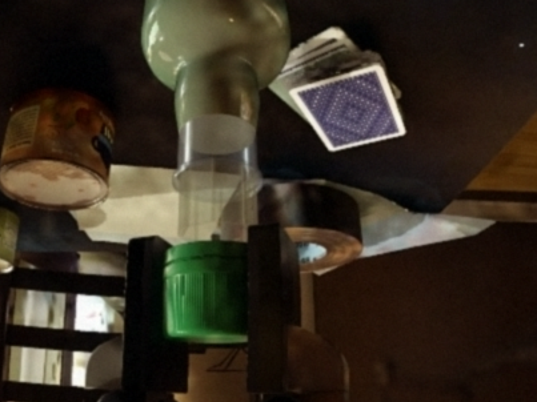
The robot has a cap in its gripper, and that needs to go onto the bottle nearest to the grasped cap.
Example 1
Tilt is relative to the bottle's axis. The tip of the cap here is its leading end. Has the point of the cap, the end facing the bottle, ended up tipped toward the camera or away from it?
Toward the camera
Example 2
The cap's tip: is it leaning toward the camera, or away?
toward
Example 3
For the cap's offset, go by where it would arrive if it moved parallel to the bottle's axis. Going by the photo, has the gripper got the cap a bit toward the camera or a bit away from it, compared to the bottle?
A bit toward the camera, 3.0 mm.
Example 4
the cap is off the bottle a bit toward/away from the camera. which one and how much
toward, 3.0 mm
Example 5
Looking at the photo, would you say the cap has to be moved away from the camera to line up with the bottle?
Yes
